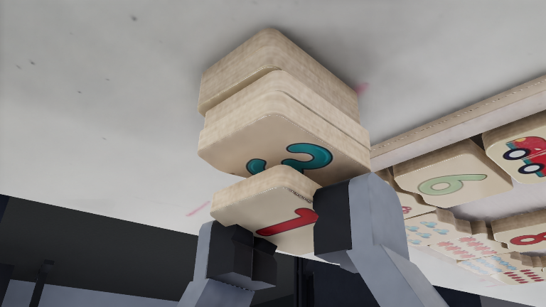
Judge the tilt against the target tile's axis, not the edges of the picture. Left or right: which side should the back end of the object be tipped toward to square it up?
Right
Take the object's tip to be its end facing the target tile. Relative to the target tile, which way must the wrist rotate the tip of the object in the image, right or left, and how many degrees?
Left, 2 degrees
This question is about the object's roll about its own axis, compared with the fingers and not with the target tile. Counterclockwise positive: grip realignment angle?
-5°
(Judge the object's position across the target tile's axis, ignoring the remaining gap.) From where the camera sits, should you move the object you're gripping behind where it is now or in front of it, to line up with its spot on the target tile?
In front
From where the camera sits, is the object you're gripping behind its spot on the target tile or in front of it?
Behind
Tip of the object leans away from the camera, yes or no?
Yes
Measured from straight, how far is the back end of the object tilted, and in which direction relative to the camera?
4°, toward the camera
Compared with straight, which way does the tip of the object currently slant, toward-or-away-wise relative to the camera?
Away from the camera
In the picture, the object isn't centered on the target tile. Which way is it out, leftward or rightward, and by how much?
Rightward, 1.4 mm
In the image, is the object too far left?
No
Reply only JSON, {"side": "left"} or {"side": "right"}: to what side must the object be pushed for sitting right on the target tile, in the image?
{"side": "left"}
